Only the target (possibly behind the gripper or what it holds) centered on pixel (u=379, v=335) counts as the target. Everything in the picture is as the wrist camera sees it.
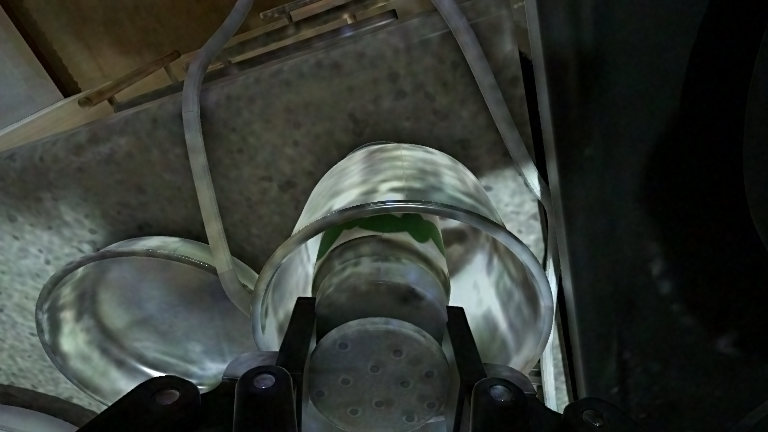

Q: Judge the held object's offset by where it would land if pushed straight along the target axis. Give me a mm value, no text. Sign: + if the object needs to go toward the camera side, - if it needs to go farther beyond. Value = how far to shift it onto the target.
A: 2.9
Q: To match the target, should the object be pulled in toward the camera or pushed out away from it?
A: Pulled in
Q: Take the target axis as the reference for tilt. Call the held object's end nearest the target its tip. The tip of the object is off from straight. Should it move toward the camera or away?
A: toward
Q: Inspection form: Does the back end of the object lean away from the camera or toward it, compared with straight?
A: The back end leans 7° toward the camera.
